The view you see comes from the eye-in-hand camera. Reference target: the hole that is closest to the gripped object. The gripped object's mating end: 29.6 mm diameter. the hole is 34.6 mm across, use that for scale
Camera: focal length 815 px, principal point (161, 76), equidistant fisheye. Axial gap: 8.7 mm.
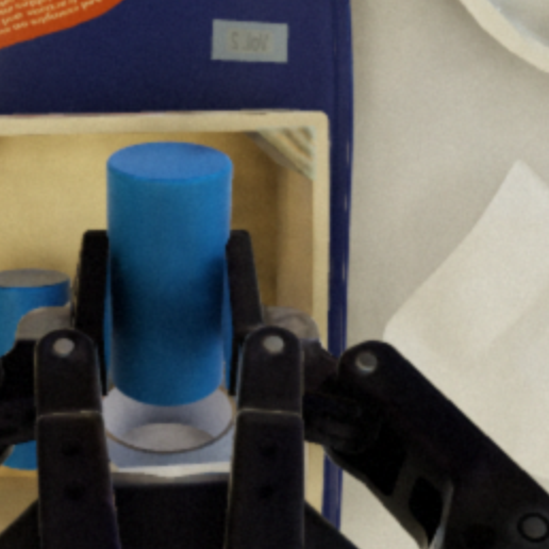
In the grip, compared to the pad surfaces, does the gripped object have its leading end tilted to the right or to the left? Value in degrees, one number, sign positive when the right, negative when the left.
0

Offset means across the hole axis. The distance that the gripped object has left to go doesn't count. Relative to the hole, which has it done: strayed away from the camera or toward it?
away

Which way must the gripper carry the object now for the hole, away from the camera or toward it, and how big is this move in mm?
Toward the camera, 3.5 mm.

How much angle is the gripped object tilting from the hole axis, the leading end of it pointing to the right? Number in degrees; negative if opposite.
-1
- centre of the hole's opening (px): (165, 409)
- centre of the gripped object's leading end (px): (166, 375)
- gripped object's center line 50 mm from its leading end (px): (168, 199)
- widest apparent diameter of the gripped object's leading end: 113 px
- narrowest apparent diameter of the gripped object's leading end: 62 px
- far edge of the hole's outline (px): (165, 373)
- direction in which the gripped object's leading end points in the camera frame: [-0.01, 0.97, 0.22]
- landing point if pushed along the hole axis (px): (166, 402)
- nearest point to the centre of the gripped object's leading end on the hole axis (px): (165, 383)
